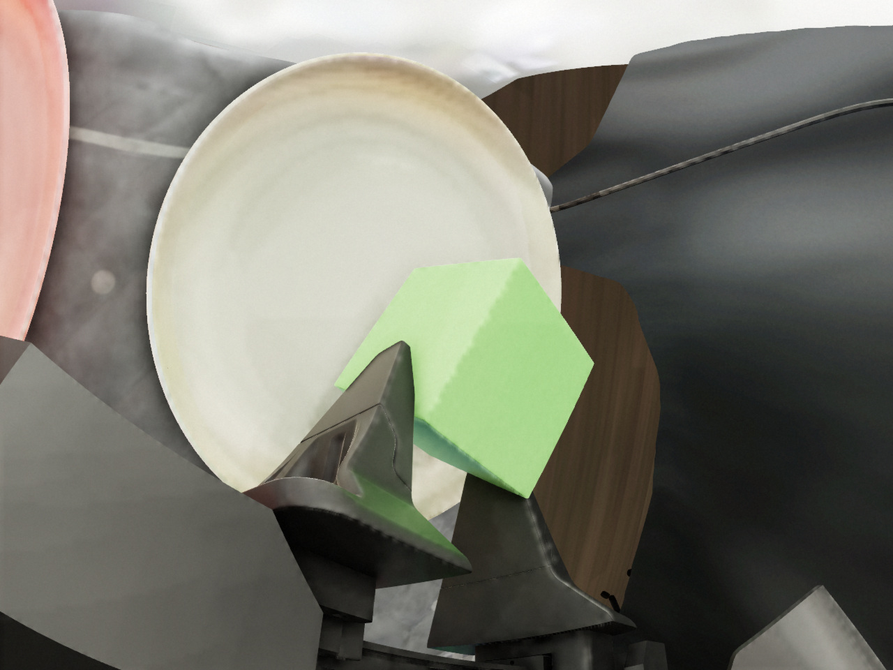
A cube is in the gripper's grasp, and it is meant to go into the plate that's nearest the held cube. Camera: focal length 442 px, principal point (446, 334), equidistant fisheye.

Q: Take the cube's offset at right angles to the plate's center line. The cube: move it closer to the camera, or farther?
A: Farther

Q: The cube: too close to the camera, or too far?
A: Too close

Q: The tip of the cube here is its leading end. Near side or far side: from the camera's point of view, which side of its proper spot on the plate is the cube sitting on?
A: Near side

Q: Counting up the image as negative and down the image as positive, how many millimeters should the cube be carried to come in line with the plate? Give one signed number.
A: -26.0 mm

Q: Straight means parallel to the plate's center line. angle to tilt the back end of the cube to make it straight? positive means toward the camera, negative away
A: -3°
